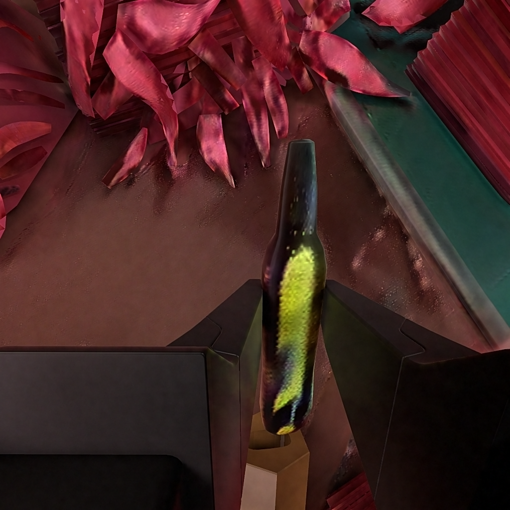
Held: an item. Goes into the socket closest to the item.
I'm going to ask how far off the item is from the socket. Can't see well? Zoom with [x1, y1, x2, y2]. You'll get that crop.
[120, 210, 420, 510]
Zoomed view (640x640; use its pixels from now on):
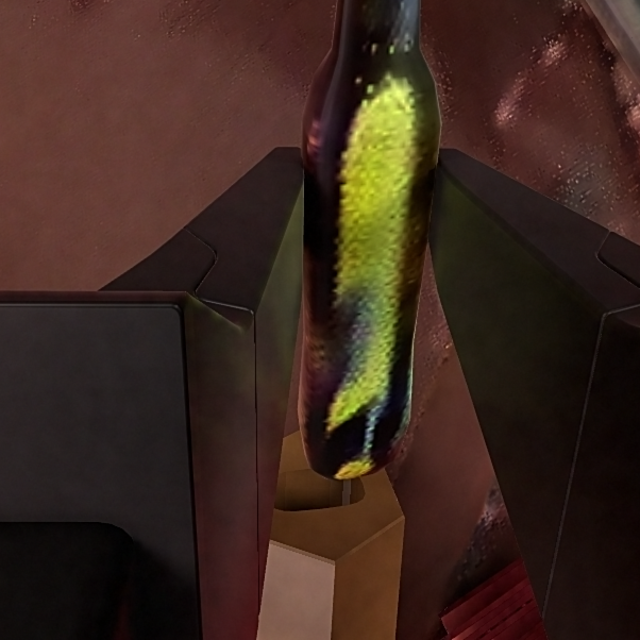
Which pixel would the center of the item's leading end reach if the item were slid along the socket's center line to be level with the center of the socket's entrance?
x=345, y=544
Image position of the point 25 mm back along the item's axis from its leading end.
x=356, y=376
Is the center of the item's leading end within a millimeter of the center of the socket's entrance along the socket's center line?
No
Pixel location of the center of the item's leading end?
x=350, y=467
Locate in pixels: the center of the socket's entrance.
x=314, y=488
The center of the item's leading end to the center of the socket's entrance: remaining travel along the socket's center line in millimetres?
16.8 mm
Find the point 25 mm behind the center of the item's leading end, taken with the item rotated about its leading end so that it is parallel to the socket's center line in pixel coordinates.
x=358, y=345
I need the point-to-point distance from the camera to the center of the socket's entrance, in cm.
17.6 cm
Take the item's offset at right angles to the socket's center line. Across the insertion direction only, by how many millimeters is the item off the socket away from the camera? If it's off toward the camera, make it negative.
-13.9 mm
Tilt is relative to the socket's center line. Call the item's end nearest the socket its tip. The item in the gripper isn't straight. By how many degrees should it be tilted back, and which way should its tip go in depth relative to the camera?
18°, tip toward the camera
